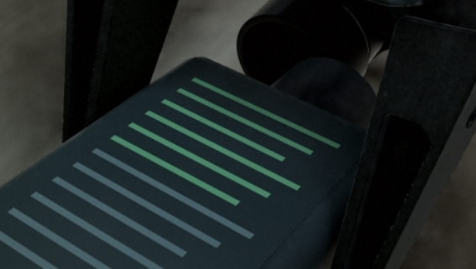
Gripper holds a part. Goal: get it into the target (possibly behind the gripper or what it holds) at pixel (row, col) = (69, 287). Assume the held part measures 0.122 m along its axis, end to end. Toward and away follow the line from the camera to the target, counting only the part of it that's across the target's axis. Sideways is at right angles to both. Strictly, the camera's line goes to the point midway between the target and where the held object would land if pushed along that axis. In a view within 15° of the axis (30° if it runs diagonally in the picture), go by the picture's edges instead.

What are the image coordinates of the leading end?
(332, 107)
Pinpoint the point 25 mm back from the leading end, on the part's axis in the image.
(283, 153)
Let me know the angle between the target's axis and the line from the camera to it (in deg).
51
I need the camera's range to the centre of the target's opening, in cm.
21.9 cm
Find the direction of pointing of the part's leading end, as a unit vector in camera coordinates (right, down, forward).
[0.56, -0.47, 0.68]
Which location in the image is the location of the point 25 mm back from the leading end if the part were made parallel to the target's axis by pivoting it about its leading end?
(284, 166)
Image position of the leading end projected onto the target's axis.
(278, 80)
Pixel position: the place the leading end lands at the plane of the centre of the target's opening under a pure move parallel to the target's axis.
(341, 96)
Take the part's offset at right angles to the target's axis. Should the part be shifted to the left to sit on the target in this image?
Yes
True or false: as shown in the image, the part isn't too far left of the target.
True
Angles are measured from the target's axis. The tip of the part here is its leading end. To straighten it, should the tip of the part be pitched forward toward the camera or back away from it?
The tip should be pitched forward toward the camera.
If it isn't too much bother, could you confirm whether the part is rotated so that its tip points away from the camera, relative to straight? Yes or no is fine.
Yes
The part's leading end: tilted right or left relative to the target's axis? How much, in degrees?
6 degrees right
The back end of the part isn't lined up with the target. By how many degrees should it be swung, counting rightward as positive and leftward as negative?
+6°
